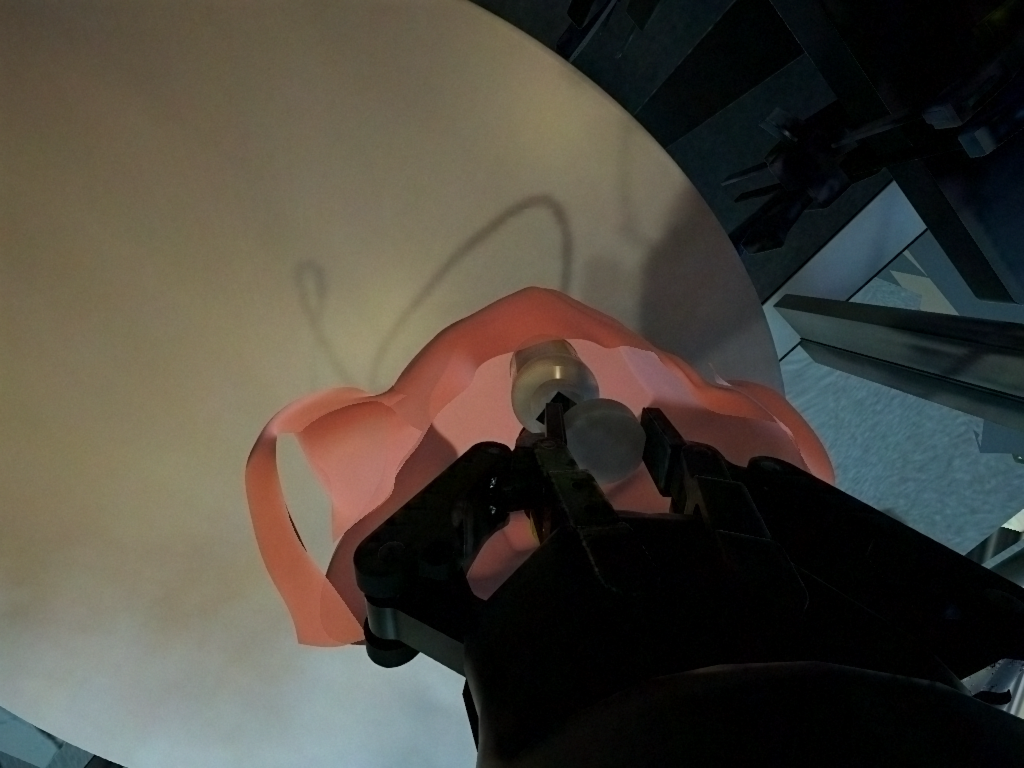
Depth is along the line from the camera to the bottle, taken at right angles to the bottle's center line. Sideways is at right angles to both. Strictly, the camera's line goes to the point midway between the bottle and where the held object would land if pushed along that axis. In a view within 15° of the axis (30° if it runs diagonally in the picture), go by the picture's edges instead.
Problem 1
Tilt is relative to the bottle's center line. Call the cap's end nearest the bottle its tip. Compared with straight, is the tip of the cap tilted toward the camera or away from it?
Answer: The tip is tilted 4.8° toward the camera.
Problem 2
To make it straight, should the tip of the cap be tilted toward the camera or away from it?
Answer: The tip should be tilted 4.8° away from the camera.
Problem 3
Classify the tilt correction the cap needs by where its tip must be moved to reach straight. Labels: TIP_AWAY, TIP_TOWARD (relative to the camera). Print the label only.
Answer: TIP_AWAY
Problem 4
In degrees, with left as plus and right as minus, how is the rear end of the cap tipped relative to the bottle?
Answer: +3.5°
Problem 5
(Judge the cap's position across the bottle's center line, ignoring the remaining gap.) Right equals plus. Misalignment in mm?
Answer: 12.2 mm
